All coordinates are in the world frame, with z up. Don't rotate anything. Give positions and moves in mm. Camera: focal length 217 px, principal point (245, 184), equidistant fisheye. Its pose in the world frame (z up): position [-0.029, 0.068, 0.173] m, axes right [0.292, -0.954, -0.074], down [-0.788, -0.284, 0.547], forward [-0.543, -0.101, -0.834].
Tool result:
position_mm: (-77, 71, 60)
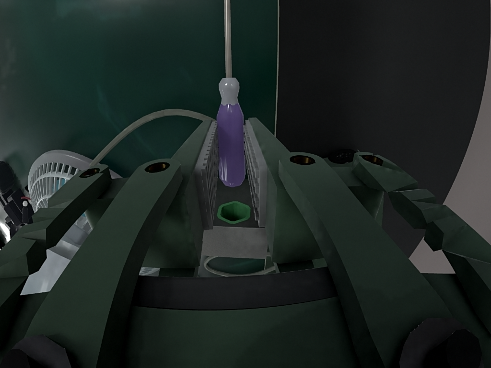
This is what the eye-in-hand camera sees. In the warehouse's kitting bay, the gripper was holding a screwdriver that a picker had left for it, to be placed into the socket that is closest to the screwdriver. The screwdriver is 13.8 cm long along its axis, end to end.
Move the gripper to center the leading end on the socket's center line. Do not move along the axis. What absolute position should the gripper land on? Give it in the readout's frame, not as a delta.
(-78, 73, 46)
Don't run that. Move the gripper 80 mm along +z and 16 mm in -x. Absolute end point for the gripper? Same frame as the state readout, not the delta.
(-93, 71, 140)
